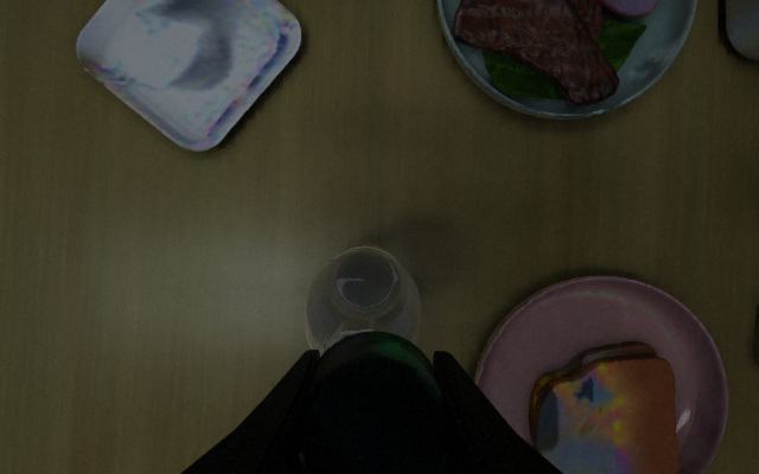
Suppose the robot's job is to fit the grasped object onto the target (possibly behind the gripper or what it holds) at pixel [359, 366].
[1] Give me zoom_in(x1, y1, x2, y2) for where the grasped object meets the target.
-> zoom_in(240, 224, 490, 474)
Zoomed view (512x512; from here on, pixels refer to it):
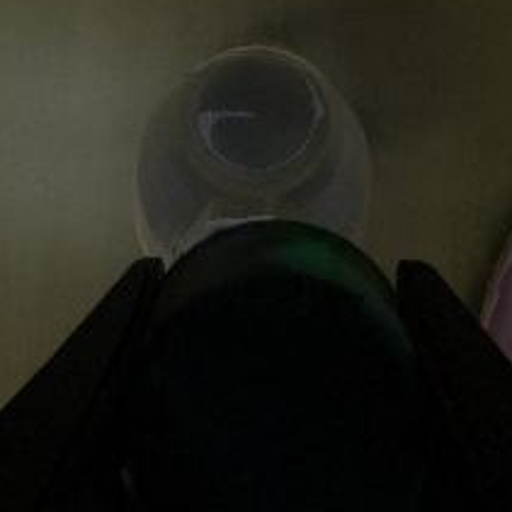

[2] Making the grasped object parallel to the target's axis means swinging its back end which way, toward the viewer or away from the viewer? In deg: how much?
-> Away, 1°

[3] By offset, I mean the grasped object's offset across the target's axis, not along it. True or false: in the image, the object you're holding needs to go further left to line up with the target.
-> True

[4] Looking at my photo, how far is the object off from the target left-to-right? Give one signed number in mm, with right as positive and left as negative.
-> +4.0 mm

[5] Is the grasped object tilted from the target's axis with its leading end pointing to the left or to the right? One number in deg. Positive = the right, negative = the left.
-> 0

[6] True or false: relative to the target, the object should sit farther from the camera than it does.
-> True

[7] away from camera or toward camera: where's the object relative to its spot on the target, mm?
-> toward camera, 3.7 mm
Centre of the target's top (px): (245, 291)
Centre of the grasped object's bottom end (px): (274, 355)
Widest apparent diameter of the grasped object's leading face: 276 px
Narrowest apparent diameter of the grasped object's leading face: 270 px
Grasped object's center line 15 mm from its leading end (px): (275, 421)
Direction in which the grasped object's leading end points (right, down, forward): [-0.02, -0.01, 1.00]
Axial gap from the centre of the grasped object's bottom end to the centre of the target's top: 31.5 mm
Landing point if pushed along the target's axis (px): (271, 268)
